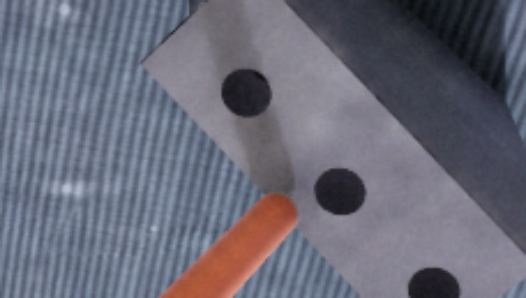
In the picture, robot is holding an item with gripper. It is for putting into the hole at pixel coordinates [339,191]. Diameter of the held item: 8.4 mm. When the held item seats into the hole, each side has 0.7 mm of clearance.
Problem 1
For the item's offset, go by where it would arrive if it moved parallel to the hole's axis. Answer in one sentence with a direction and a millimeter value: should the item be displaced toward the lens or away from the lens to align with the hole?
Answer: It should be displaced 7.8 mm toward the lens.
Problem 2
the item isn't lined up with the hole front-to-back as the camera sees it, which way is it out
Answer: back, away from the camera
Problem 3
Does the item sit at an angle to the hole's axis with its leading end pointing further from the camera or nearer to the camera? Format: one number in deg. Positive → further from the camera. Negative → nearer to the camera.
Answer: +2.4
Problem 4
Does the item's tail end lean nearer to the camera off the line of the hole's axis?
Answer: Yes
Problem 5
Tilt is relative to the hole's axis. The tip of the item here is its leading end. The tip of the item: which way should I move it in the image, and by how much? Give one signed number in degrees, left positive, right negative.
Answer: 6.0°
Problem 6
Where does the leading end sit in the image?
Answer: (278, 211)
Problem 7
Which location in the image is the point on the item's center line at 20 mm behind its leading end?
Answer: (249, 242)
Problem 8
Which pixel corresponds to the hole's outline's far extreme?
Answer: (329, 212)
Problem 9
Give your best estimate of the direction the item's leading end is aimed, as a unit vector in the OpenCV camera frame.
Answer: [0.43, -0.25, 0.87]
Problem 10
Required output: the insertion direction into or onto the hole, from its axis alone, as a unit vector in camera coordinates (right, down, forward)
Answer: [0.35, -0.33, 0.88]
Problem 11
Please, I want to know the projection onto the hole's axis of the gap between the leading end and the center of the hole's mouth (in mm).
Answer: 3.2 mm
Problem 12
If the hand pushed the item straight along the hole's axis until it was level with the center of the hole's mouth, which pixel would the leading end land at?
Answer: (281, 205)
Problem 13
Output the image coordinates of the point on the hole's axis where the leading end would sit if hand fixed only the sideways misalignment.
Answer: (337, 197)
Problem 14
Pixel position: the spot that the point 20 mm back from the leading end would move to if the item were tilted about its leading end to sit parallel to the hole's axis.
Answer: (257, 251)
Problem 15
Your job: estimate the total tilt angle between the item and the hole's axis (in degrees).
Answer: 6.5°
